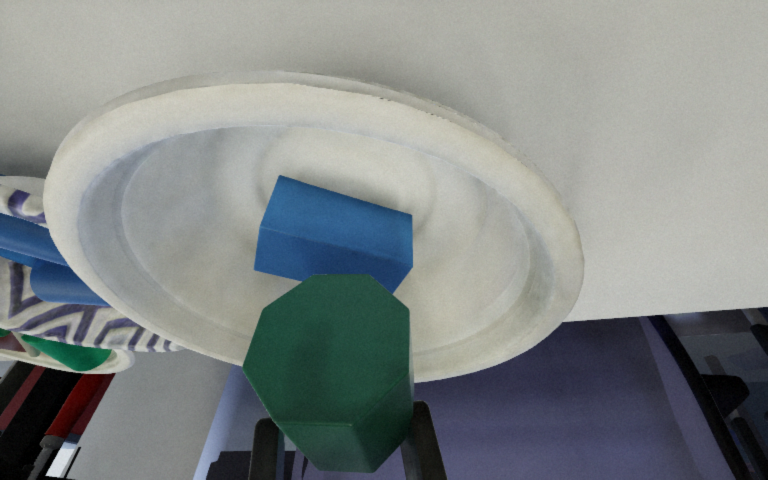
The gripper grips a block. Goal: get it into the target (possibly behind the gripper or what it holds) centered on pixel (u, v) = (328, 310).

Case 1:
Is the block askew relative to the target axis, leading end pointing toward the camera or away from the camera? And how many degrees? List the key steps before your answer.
If it were straight, the block would be seen about 63° from end-on
It's seen about 58° from end-on
Its back end leans 63 - 58 = 5° toward the camera, so its leading end points away from the camera
Final answer: Away, 5°

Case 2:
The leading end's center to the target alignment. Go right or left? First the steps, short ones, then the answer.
Leading end at (351, 313), target at (328, 310)
Gap along the axis ≈ 3.2 mm
Pushed straight in, it lands at (352, 304)
Its miss has a component of 23.3 px right
Scale that way ≈ 3.06 px/mm
Offset = 23.3 / 3.06 = 7.6 mm
Final answer: Left

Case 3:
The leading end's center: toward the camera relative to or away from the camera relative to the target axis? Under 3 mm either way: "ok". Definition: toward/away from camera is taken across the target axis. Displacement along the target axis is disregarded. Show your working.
Leading end at (351, 313), target at (328, 310)
Gap along the axis ≈ 3.2 mm
Pushed straight in, it lands at (352, 304)
Its miss has a component of 10.0 px toward the camera
Scale that way ≈ 1.46 px/mm
Offset = 10.0 / 1.46 = 6.8 mm
Final answer: Toward

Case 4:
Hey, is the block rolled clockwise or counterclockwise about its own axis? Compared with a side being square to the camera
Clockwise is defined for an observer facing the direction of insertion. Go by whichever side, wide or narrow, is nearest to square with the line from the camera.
Counterclockwise

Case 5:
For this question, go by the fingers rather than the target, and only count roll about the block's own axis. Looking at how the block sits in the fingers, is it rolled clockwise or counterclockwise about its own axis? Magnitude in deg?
Counterclockwise, 12°

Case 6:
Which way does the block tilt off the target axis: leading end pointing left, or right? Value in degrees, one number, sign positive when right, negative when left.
1
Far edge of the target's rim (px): (321, 377)
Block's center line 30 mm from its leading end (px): (337, 413)
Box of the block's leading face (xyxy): [307, 272, 386, 344]
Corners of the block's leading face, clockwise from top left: (307, 273), (374, 272), (386, 344), (334, 343)
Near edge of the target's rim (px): (346, 128)
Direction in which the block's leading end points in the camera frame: [0.06, -0.71, 0.70]
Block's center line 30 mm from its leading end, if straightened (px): (338, 416)
